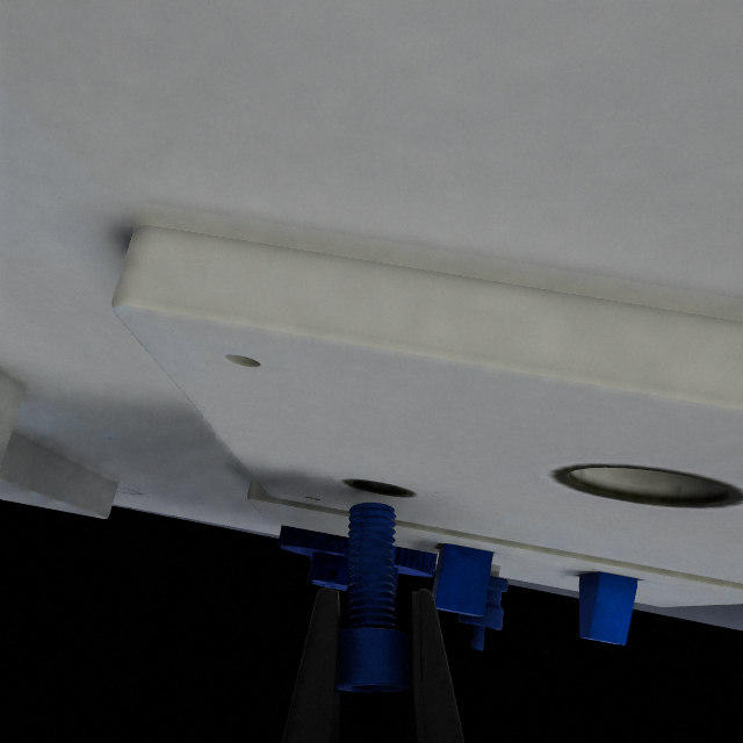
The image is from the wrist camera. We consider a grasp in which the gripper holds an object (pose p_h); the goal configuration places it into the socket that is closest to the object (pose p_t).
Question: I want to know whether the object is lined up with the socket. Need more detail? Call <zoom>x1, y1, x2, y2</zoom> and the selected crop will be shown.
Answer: <zoom>210, 370, 520, 680</zoom>
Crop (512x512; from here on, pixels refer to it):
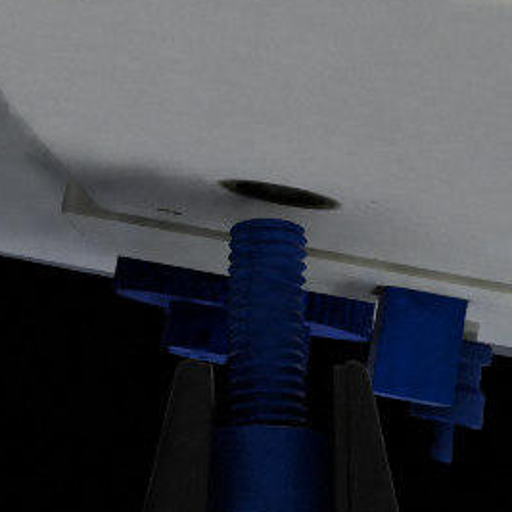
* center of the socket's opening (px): (279, 194)
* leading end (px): (268, 230)
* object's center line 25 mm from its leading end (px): (269, 490)
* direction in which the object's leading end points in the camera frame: [0.00, -0.88, 0.47]
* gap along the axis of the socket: 3 mm
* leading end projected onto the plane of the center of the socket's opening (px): (274, 197)
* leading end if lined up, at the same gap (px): (273, 227)
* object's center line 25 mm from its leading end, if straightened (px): (221, 488)
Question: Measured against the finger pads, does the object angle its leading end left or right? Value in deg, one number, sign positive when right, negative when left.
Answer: -1.0
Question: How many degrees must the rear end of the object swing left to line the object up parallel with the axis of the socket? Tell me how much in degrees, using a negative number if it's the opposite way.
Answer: 10.2
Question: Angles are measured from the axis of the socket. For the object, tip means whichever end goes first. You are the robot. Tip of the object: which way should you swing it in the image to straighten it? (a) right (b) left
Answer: a
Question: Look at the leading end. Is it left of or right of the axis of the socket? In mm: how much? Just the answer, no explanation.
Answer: 0 mm
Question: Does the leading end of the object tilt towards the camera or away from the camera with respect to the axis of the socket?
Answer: away
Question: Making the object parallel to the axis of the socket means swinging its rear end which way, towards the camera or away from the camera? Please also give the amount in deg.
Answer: away, 11.2°
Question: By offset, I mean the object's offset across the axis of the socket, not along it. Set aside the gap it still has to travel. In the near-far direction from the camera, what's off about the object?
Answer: It's too far from the camera.
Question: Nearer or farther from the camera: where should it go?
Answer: nearer
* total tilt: 15.1°
